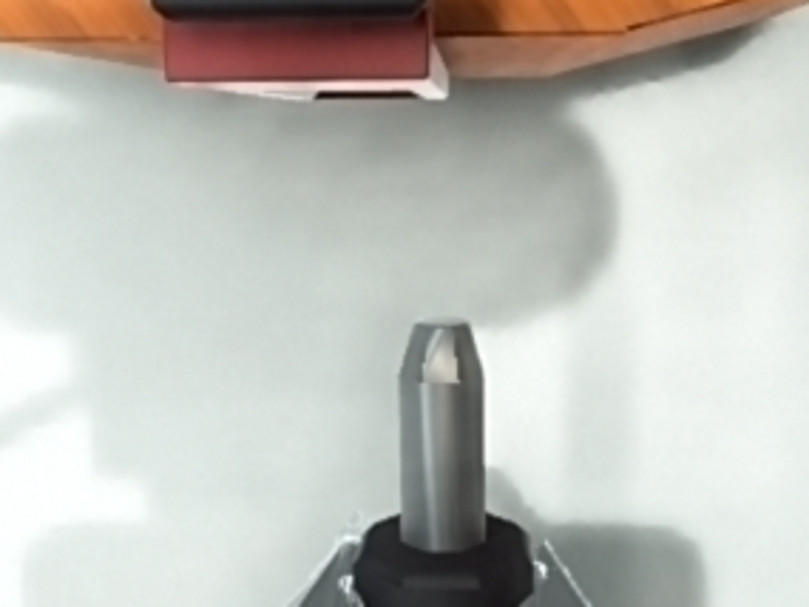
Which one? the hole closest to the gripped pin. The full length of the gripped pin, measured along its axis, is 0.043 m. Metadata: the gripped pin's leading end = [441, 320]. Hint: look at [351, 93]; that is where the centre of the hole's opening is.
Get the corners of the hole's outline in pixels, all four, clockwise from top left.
[264, 91], [399, 88], [417, 95], [316, 97]
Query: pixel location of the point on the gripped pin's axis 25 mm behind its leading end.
[444, 573]
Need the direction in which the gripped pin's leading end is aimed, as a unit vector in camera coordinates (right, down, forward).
[-0.01, -0.99, -0.12]
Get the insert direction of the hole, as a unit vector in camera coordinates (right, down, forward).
[-0.02, -0.99, -0.15]
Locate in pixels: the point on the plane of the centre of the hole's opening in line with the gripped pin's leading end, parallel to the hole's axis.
[437, 93]
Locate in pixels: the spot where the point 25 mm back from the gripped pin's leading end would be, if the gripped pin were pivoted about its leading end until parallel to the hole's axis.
[445, 569]
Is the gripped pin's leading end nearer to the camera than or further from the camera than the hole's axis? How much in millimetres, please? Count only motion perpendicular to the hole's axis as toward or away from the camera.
Unclear from this view: somewhere between 13.0 mm nearer and 8.0 mm further. I'd look again from closer, or from another side.
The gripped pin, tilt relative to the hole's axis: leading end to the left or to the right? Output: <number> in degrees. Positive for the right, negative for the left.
0
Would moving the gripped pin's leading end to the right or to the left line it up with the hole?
Left
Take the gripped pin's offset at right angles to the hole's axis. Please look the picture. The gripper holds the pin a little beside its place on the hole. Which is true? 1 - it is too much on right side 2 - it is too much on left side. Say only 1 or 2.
1
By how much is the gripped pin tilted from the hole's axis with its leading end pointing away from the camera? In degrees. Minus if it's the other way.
2
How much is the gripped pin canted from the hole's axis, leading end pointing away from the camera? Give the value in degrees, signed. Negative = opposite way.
2
